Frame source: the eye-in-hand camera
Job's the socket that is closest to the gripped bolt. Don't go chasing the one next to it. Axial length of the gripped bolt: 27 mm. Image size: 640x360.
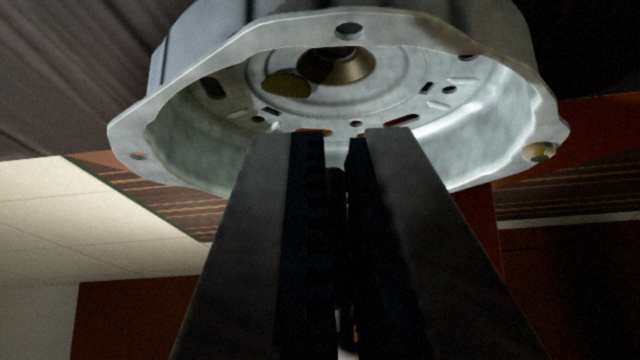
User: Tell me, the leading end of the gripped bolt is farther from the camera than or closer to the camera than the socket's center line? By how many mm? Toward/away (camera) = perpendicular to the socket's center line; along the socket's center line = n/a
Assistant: 5 mm farther
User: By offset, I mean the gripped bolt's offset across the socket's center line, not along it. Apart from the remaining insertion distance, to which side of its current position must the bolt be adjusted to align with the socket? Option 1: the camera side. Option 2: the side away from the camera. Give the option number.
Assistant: 1
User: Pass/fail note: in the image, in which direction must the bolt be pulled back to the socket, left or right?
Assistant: Right
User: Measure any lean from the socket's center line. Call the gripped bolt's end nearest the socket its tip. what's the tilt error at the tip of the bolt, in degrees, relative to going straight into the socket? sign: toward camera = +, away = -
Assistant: +5°
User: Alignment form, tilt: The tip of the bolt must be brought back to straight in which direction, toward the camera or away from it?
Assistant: The tip must be brought back 5° away from the camera.
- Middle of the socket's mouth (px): (349, 31)
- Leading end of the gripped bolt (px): (331, 169)
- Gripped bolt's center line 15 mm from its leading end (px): (336, 271)
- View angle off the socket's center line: 54°
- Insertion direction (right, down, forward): [-0.02, -0.93, 0.36]
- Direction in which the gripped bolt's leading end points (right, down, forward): [-0.04, -0.96, 0.27]
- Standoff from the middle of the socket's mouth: 21 mm
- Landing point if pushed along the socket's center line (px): (327, 51)
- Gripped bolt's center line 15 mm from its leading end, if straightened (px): (334, 269)
